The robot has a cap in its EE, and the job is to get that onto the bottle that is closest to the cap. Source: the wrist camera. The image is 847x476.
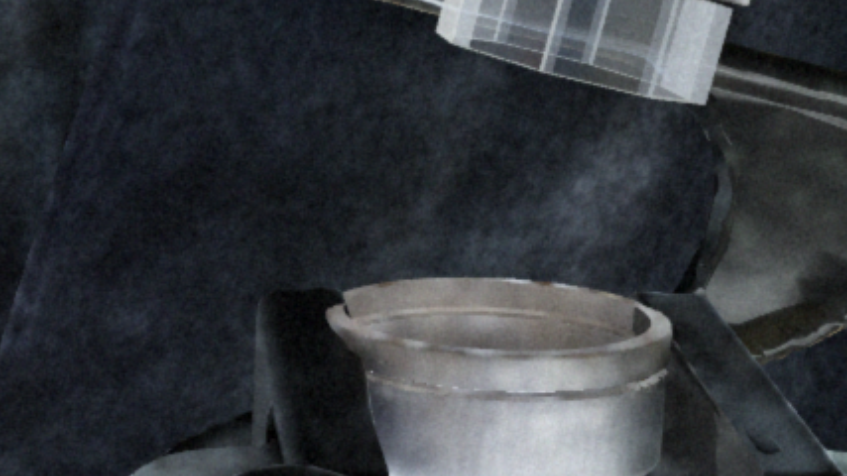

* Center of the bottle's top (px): (567, 67)
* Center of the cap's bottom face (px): (495, 312)
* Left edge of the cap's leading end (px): (325, 302)
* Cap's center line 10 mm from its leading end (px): (491, 429)
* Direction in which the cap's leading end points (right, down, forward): [0.01, -0.99, -0.13]
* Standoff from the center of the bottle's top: 20.8 mm
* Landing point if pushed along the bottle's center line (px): (562, 70)
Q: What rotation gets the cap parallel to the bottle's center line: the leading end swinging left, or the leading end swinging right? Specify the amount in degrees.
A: 13° right
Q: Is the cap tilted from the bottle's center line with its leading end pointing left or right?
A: Left
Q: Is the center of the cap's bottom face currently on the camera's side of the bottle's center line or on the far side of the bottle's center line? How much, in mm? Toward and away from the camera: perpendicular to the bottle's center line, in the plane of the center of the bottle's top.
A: Hard to tell from this view: somewhere between 9.0 mm to the camera's side and 1.0 mm to the far side. I'd look again from closer, or from another side.
